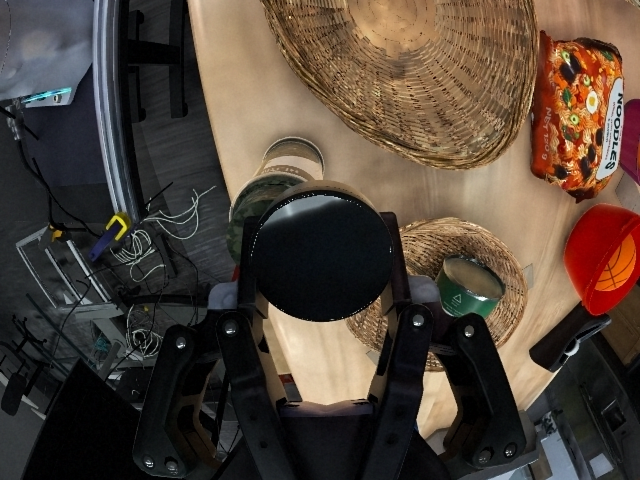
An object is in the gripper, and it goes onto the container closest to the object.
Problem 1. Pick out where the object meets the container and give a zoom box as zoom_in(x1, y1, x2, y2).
zoom_in(180, 160, 460, 440)
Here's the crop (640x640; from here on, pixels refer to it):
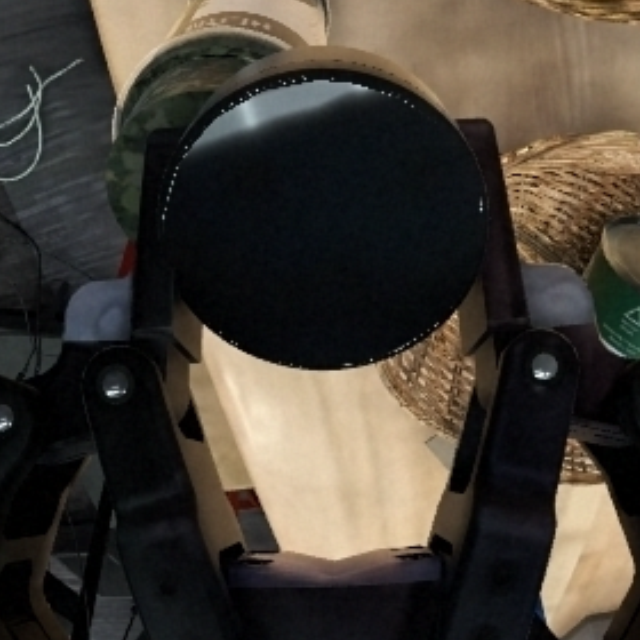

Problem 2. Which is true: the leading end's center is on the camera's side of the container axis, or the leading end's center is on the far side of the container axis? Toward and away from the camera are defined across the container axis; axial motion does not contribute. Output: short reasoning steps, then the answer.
Leading end at [323, 188], container at [213, 194]
Gap along the axis ≈ 5.5 mm
Pushed straight on, it lands at [322, 172]
Its miss has a component of 33.1 px towards the camera
Scale that way ≈ 4.72 px/mm
Offset = 33.1 / 4.72 = 7.0 mm
Final answer: Camera's side

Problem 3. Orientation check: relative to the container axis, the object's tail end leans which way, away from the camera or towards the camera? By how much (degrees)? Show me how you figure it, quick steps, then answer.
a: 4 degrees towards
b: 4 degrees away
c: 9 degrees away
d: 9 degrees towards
Leading end at [323, 188]
10 mm back along its center line: [323, 212]
If it were straight, that would be at [324, 221]
The difference has a component of 8.4 px towards the camera
At about 5.27 px/mm, that's 8.4 / 5.27 = 1.6 mm
Its tail end leans asin(1.6 / 10) = 9° that way, so its leading end points away from the camera
Final answer: d

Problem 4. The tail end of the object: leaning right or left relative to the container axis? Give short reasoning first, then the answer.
Leading end at [323, 188]
10 mm back along its center line: [323, 212]
If it were straight, that would be at [324, 221]
The difference has a component of 2.8 px left
At about 6.28 px/mm, that's 2.8 / 6.28 = 0.4 mm
Its tail end leans asin(0.4 / 10) = 2° that way, so its leading end points right
Final answer: Left

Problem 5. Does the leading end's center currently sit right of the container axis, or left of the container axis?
Right

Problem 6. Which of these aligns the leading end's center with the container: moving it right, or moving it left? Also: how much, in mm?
Left, 19.3 mm

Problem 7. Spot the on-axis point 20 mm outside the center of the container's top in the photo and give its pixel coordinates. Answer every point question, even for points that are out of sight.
[198, 260]

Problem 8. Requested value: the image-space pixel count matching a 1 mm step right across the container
5.4

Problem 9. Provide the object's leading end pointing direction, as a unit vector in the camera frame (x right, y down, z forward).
[0.01, -0.36, 0.93]
